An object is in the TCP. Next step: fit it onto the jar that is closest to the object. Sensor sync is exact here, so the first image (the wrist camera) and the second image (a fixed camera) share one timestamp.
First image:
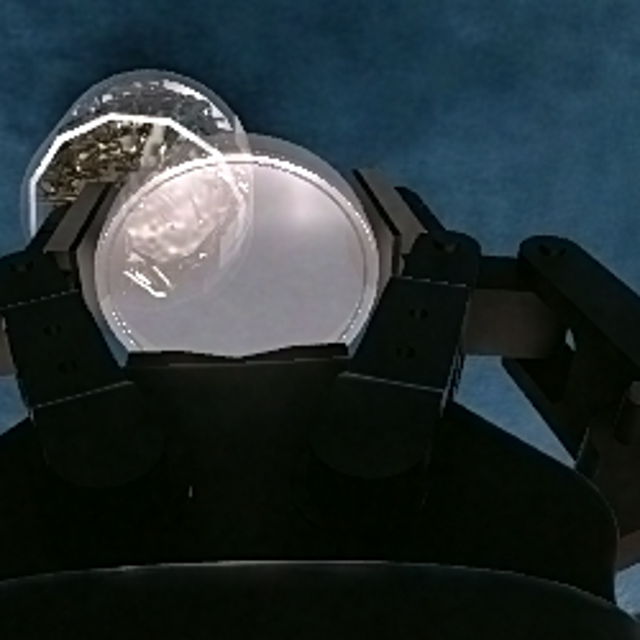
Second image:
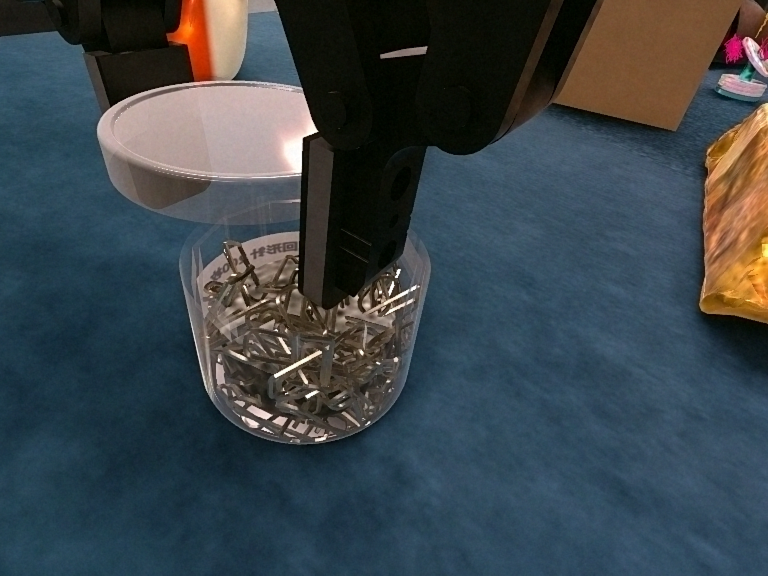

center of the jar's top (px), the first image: (134, 219)
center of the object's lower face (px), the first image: (236, 262)
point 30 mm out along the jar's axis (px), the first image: (113, 288)
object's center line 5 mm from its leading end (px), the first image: (236, 274)
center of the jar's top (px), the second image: (310, 254)
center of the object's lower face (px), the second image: (249, 158)
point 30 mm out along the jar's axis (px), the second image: (312, 121)
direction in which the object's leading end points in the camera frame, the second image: [-0.10, 0.77, 0.63]
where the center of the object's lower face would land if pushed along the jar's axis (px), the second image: (253, 209)
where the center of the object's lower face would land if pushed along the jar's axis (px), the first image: (236, 233)
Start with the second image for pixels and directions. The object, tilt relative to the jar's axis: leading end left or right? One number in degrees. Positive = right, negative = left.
0
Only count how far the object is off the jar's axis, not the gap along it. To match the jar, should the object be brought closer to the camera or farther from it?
Closer
